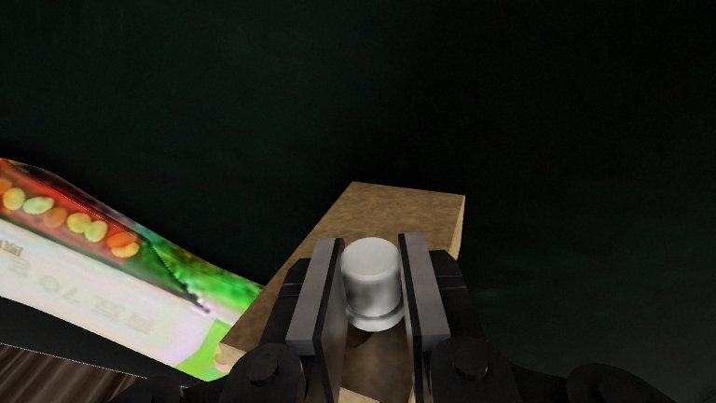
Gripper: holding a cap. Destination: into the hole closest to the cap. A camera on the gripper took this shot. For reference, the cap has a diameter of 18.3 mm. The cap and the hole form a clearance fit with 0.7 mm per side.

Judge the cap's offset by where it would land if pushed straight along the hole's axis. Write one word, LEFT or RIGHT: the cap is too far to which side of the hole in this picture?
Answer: RIGHT

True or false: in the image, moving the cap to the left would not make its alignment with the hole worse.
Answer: True

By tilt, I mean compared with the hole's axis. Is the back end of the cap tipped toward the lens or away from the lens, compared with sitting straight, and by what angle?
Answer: Toward the lens, 3°

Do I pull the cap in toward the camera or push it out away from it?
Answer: Pull it in toward the camera, 1.0 mm.

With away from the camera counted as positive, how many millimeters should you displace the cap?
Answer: -1.0 mm

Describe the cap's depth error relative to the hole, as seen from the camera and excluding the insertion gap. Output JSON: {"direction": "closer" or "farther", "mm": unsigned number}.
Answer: {"direction": "farther", "mm": 1.0}
